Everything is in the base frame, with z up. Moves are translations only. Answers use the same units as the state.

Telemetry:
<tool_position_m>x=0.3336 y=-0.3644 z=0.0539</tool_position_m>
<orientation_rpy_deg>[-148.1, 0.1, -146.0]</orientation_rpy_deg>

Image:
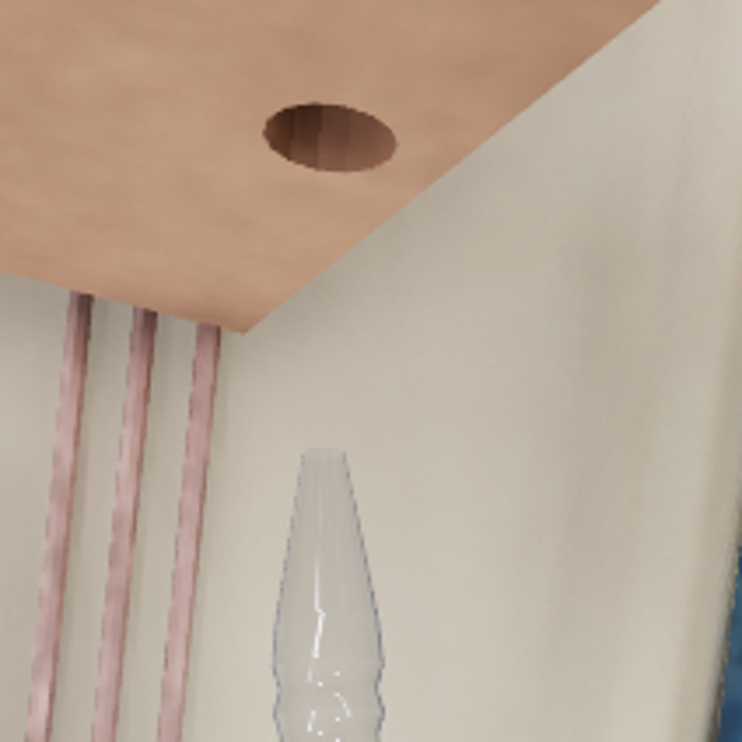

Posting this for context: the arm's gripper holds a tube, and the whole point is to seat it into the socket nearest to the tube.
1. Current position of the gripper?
x=0.3336 y=-0.3644 z=0.0539
